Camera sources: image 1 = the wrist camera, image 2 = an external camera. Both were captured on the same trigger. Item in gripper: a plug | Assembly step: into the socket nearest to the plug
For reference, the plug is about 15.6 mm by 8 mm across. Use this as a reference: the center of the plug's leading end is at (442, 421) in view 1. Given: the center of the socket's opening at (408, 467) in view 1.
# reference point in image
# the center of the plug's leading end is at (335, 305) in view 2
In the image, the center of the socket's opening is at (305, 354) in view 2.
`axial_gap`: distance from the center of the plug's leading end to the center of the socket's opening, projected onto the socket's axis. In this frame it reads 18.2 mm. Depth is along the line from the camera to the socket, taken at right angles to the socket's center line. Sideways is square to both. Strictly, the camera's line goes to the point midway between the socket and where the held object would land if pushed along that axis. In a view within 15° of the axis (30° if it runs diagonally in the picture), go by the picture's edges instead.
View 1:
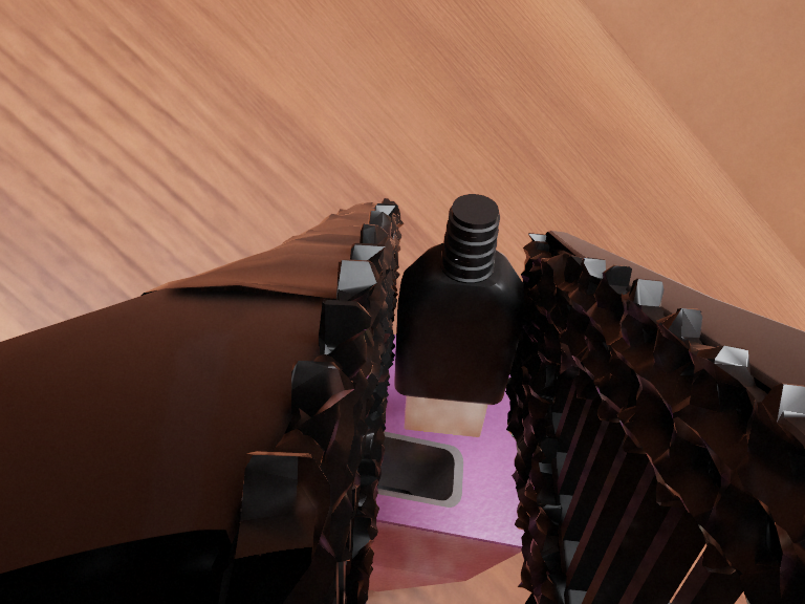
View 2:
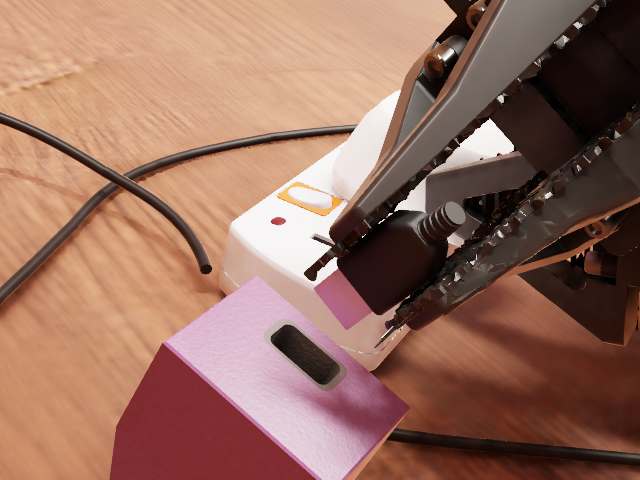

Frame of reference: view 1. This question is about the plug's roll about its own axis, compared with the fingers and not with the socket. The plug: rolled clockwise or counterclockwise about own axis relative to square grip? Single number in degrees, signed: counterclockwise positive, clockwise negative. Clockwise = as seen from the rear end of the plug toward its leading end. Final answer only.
-2

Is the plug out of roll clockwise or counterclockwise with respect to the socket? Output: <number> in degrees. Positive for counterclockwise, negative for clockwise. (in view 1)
-1

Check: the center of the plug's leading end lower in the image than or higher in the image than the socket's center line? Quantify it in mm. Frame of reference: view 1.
higher, 1.5 mm

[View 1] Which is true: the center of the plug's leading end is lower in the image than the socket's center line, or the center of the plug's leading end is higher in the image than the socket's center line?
higher

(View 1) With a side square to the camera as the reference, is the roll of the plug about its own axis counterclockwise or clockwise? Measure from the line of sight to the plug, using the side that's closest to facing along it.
counterclockwise

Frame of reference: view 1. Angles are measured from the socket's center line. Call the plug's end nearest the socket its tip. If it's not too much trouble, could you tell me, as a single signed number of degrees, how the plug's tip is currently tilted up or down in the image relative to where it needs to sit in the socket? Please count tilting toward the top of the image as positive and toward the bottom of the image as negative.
-8°

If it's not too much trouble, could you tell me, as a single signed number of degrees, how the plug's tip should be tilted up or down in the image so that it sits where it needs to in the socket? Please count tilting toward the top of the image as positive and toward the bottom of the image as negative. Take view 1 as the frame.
+8°

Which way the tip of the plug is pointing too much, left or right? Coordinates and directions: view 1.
It points too much to the right.

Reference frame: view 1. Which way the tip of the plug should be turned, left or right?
It should be turned to the left.

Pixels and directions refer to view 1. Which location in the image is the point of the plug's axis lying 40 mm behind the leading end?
(471, 231)

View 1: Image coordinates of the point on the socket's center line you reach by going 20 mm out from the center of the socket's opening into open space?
(443, 425)

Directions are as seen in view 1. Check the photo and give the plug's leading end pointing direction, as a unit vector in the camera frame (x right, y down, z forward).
[-0.03, 0.67, 0.75]

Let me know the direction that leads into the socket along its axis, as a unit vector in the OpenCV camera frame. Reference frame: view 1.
[-0.27, 0.53, 0.80]

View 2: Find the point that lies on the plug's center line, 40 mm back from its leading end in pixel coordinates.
(445, 220)

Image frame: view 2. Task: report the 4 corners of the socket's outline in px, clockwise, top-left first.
(266, 339), (288, 321), (343, 368), (323, 388)

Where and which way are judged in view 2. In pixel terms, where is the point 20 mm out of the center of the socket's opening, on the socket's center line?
(343, 297)

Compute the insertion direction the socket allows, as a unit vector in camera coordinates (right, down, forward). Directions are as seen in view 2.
[-0.43, 0.68, 0.59]

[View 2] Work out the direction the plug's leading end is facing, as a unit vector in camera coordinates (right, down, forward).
[-0.54, 0.46, 0.71]

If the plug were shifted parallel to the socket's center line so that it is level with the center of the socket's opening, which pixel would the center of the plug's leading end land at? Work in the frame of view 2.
(301, 356)

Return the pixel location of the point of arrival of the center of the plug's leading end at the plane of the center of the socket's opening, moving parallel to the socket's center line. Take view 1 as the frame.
(410, 459)

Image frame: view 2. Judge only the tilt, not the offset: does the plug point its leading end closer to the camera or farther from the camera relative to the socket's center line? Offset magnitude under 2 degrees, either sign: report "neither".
farther

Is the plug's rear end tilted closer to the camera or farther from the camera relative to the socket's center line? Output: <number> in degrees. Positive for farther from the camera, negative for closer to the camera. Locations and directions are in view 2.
-9
